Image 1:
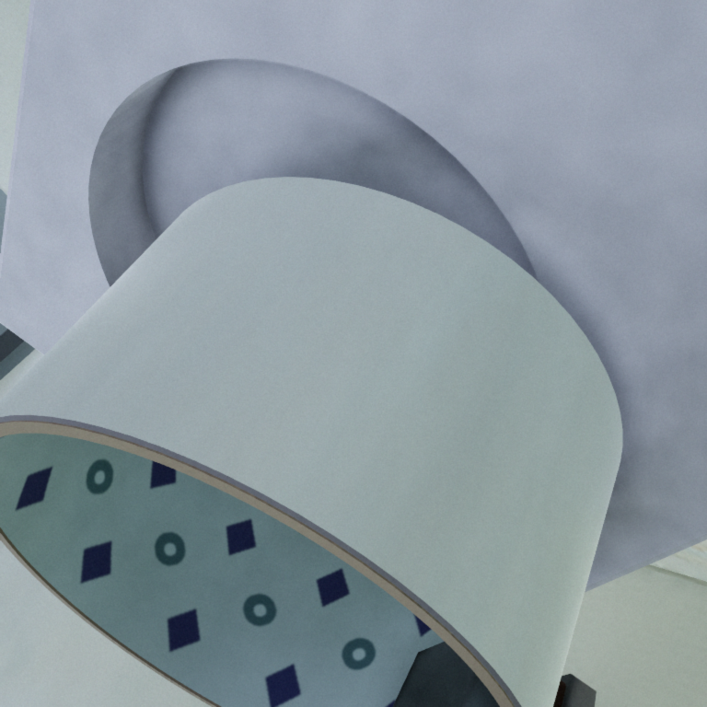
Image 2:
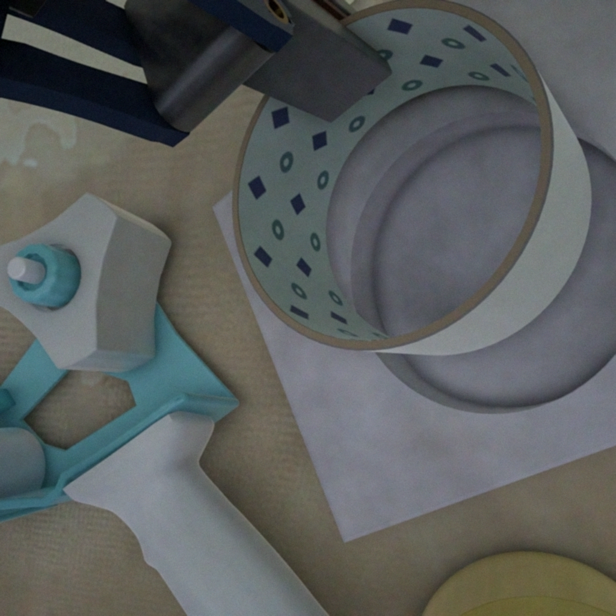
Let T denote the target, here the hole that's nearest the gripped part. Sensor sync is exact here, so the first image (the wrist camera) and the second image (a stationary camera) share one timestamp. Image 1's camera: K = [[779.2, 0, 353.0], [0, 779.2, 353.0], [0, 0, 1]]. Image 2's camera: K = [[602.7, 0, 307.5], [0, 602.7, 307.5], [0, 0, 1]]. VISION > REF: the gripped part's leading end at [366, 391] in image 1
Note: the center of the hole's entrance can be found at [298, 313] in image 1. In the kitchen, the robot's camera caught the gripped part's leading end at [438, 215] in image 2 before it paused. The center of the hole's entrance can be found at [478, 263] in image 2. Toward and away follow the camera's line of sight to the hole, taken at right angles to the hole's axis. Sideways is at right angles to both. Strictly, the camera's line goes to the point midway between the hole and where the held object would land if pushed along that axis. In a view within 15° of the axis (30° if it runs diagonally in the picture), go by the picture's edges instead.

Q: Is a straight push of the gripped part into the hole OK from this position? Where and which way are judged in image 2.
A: No. Tilt the gripped part's back end 4° down in the image, pivoting on its leading end. Shift the gripped part 9.8 mm down in the image and 13.6 mm towards the camera. Then push it straight in.
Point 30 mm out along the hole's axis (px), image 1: [199, 435]
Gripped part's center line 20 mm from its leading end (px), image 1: [311, 487]
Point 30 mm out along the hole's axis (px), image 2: [436, 253]
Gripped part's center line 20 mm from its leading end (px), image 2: [410, 199]
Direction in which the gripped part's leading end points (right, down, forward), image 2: [0.55, 0.09, 0.83]
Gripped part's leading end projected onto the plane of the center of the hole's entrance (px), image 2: [447, 218]
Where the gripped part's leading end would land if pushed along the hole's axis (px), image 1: [382, 366]
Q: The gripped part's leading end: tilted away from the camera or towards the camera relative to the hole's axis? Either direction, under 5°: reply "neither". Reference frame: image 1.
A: neither
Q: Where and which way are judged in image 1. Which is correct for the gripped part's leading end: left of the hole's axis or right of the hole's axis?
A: Right
